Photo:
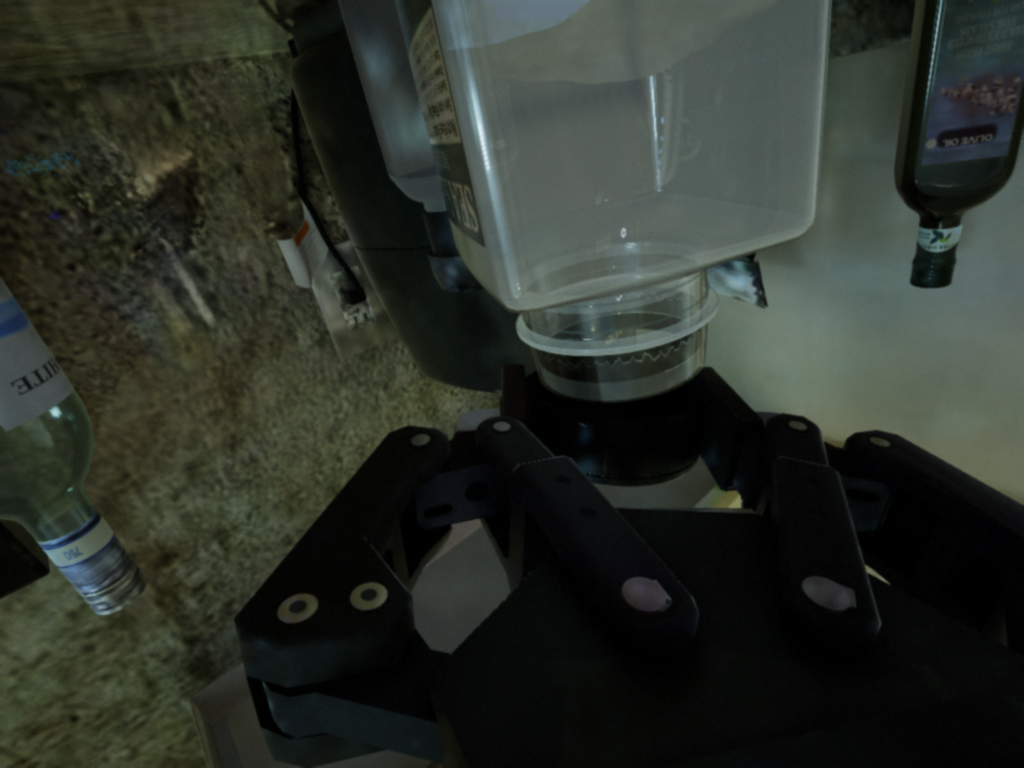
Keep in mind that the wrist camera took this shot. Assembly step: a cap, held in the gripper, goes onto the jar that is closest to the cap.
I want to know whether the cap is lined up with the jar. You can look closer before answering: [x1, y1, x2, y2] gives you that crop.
[470, 190, 860, 580]
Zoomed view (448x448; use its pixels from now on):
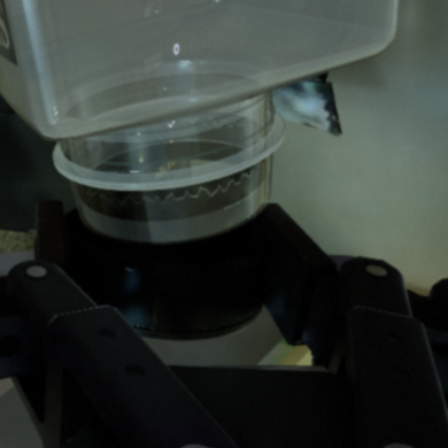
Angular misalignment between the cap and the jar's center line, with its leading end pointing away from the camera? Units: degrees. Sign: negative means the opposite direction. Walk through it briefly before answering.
Leading end at (163, 226)
10 mm back along its center line: (160, 261)
If it were straight, that would be at (167, 258)
The difference has a component of 3.4 px closer to the camera
At about 1.97 px/mm, that's 3.4 / 1.97 = 1.7 mm
Its rear end leans asin(1.7 / 10) = 10° that way, so its leading end points farther from the camera
=> 10
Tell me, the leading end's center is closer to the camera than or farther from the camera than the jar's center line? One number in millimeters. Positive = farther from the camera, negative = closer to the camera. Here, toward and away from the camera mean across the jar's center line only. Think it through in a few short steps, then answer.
Leading end at (163, 226), jar at (171, 196)
Gap along the axis ≈ 8.1 mm
Pushed straight on, it lands at (160, 198)
Its miss has a component of 1.4 px closer to the camera
Scale that way ≈ 1.72 px/mm
Offset = 1.4 / 1.72 = 0.8 mm
=> -0.8
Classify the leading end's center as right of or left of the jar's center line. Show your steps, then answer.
Leading end at (163, 226), jar at (171, 196)
Gap along the axis ≈ 8.1 mm
Pushed straight on, it lands at (160, 198)
Its miss has a component of 11.1 px left
Scale that way ≈ 3.95 px/mm
Offset = 11.1 / 3.95 = 2.8 mm
=> left
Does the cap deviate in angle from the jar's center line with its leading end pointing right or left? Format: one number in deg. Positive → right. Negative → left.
11
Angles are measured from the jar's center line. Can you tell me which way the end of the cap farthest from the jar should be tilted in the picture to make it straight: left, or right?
Right
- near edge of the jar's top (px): (177, 244)
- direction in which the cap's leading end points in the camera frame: [0.02, -0.95, -0.32]
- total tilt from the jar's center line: 15°
